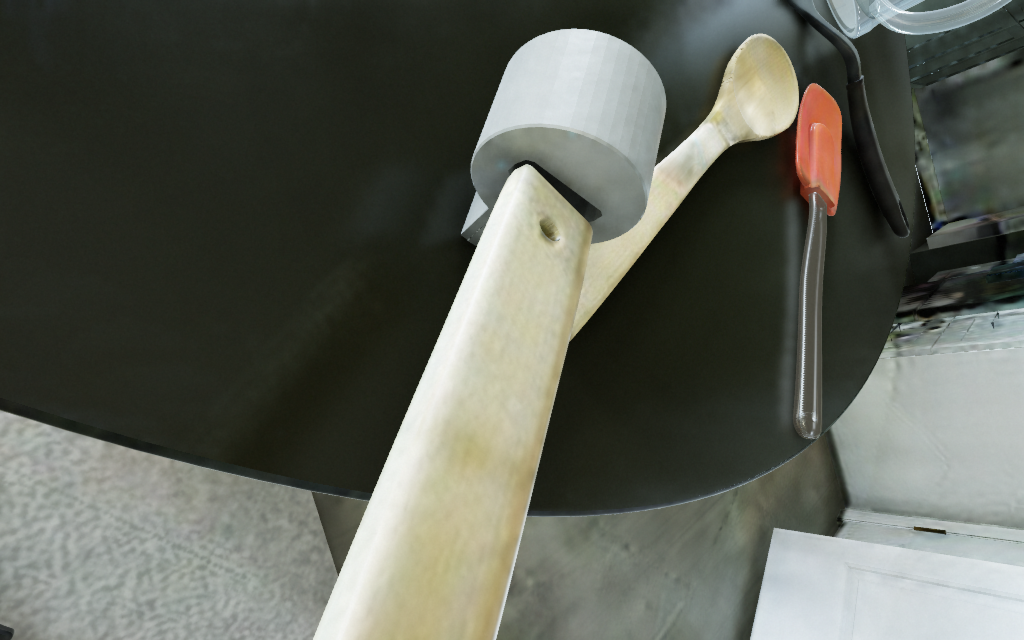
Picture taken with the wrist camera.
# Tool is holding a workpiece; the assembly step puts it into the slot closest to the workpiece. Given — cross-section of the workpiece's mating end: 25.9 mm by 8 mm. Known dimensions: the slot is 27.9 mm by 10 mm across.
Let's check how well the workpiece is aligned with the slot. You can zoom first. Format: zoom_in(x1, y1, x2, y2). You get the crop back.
zoom_in(200, 0, 830, 630)
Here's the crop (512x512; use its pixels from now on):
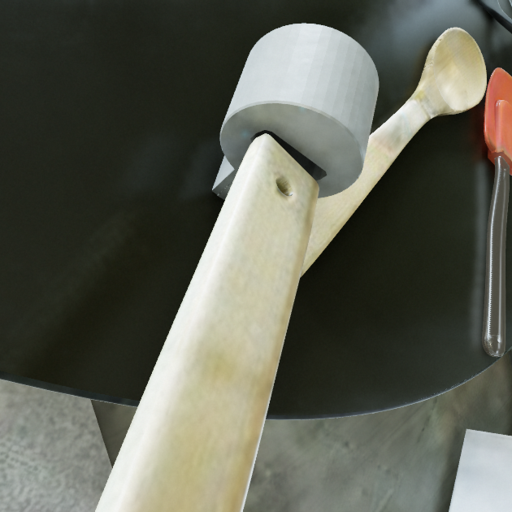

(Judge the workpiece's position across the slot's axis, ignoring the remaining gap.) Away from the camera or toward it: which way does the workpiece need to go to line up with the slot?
away

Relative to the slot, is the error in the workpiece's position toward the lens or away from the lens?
Toward the lens

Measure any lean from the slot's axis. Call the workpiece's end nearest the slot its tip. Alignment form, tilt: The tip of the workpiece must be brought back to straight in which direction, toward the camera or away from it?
The tip must be brought back 17.9° toward the camera.

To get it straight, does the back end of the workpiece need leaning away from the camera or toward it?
Away from the camera

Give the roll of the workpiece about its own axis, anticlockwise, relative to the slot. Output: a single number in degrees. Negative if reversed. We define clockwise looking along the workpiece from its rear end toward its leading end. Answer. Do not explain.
-0.5
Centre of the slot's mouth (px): (289, 157)
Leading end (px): (287, 162)
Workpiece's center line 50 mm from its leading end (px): (244, 283)
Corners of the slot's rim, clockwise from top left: (247, 139), (265, 126), (330, 174), (309, 184)
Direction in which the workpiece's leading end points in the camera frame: [0.25, -0.72, 0.65]
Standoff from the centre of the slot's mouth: 4.9 mm
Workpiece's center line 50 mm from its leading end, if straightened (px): (243, 311)
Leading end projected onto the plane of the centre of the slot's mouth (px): (290, 150)
